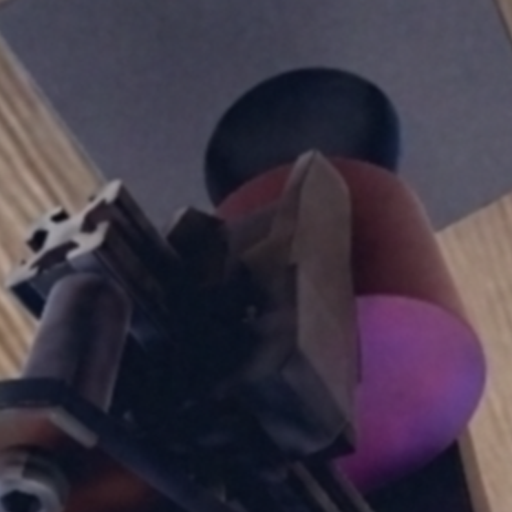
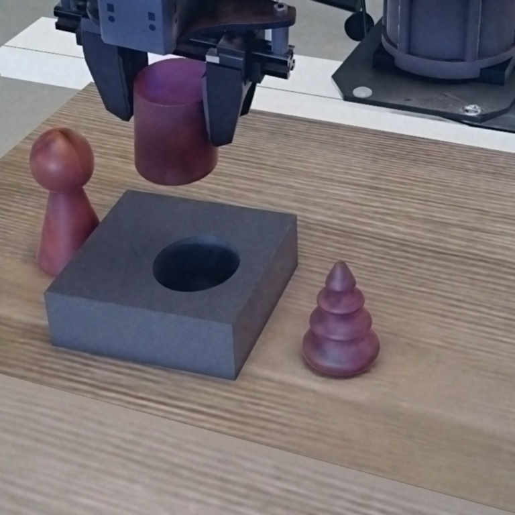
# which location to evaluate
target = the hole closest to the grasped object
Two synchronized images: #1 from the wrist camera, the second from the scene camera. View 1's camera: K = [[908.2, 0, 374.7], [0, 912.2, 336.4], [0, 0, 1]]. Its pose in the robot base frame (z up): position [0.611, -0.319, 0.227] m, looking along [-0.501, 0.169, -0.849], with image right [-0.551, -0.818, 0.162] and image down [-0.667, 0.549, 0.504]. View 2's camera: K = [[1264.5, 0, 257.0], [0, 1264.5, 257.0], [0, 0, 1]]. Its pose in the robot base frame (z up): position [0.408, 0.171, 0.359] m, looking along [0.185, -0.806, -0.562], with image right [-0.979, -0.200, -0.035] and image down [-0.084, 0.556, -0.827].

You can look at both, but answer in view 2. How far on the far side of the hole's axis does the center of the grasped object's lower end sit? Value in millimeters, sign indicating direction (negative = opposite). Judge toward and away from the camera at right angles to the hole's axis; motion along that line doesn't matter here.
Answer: -0.6

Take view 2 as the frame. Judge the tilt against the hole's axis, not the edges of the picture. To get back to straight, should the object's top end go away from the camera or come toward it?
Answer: Away

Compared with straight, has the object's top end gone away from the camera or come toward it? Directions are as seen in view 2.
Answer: Toward
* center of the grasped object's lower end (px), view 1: (309, 255)
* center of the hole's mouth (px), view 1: (305, 160)
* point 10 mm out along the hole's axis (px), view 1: (309, 176)
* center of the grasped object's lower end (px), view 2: (176, 160)
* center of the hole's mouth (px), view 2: (196, 262)
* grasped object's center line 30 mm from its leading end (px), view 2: (177, 100)
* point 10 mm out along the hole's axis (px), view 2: (195, 244)
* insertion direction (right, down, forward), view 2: [0.03, 0.83, 0.56]
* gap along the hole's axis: 55.0 mm
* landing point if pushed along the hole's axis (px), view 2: (185, 264)
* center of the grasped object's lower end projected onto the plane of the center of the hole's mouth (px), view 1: (284, 149)
